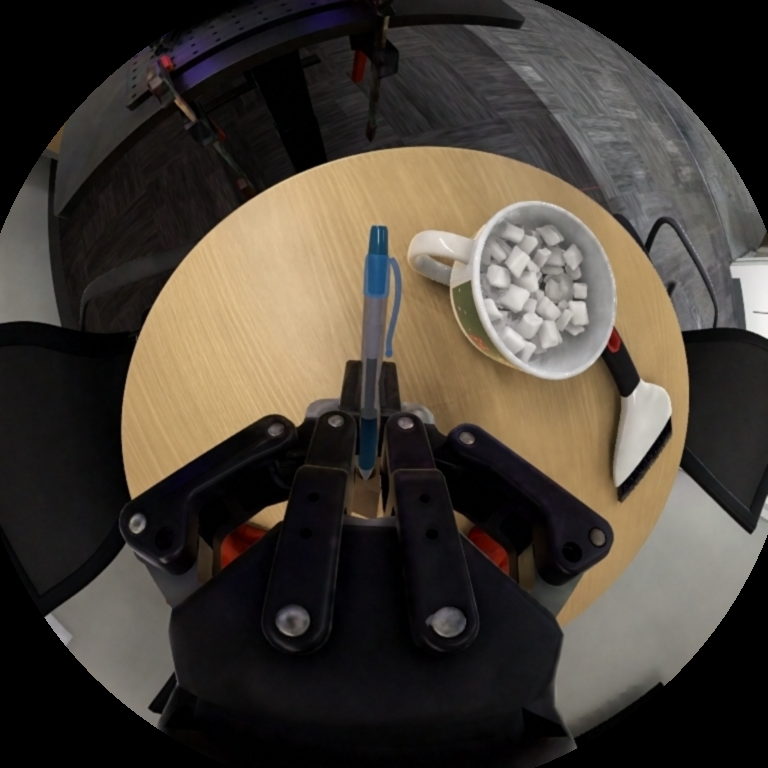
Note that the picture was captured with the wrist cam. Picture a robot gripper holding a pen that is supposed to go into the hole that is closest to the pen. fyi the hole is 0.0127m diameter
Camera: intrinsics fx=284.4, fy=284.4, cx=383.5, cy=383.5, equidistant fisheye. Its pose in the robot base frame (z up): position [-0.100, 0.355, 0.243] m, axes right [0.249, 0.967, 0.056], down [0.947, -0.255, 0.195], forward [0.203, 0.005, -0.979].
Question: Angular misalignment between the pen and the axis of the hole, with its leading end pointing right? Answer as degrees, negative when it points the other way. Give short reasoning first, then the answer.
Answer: Leading end at (365, 479)
50 mm back along its center line: (368, 417)
If it were straight, that would be at (369, 417)
The difference has a component of 0.5 px left
At about 2.03 px/mm, that's 0.5 / 2.03 = 0.2 mm
Its back end leans asin(0.2 / 50) = 0° that way
Answer: 0
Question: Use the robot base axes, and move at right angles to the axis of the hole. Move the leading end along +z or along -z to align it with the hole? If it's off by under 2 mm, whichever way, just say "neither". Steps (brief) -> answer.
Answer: Move right ≈ 0.2 mm, along [0.32, 0.95, 0.03]
Move farther from the camera ≈ 6.8 mm, along [-0.35, 0.14, -0.93]
z: 0.2 × 0.03 + 6.8 × -0.93 = -6.3 mm
Answer: -z
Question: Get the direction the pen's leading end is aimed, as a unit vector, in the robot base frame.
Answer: [0.88, -0.28, -0.38]
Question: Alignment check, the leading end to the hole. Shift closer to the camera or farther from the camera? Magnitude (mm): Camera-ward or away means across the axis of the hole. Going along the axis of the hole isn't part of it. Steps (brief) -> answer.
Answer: Leading end at (365, 479), hole at (366, 471)
Gap along the axis ≈ 1.0 mm
Pushed straight in, it lands at (365, 480)
Its miss has a component of 8.4 px closer to the camera
Scale that way ≈ 1.25 px/mm
Offset = 8.4 / 1.25 = 6.7 mm
Answer: farther, 6.7 mm
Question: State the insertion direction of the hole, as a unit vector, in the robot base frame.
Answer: [0.88, -0.29, -0.38]
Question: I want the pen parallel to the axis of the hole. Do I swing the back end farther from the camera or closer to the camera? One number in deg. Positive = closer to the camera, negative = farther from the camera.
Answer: 0
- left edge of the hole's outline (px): (356, 471)
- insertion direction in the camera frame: [-0.08, 0.83, 0.55]
